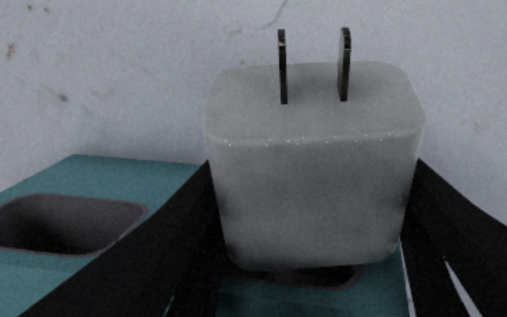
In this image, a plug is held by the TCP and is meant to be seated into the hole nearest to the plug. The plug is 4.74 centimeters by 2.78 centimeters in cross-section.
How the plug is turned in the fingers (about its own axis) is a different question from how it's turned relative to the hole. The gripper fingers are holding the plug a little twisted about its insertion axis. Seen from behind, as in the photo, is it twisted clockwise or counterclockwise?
Counterclockwise

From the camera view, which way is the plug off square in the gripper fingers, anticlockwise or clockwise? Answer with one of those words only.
anticlockwise

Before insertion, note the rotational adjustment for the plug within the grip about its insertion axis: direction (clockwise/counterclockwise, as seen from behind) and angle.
Clockwise, 3°

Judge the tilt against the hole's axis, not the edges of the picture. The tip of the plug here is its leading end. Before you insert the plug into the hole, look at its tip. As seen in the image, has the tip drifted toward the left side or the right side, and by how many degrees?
The right side, 2 degrees

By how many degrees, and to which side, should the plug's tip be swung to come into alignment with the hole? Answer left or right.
2 degrees, left

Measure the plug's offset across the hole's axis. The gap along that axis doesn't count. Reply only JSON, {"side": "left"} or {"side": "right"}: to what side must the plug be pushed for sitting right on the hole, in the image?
{"side": "left"}

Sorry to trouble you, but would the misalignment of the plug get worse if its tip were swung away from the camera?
Yes

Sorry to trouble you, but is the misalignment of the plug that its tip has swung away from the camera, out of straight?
Yes

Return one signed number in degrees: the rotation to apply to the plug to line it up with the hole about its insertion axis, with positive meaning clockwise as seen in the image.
13
